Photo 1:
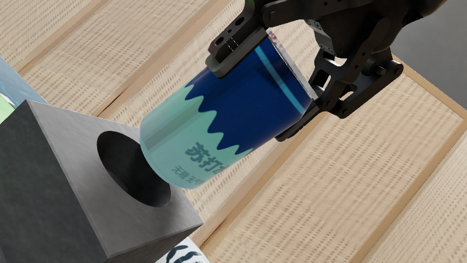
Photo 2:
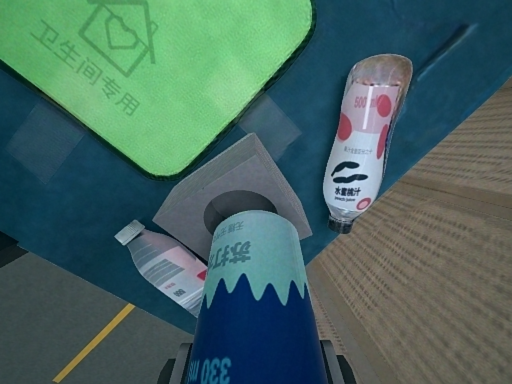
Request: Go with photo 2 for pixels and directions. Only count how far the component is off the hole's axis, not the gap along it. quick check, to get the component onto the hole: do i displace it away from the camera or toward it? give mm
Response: away from the camera, 6.0 mm
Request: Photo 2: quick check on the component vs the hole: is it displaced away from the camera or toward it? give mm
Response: toward the camera, 6.0 mm
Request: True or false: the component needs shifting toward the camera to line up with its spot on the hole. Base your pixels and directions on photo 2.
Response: False
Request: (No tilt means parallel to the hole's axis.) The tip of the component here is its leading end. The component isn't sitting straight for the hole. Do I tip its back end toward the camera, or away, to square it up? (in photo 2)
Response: Toward
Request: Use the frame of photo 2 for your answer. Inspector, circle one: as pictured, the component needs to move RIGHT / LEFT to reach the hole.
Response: Left
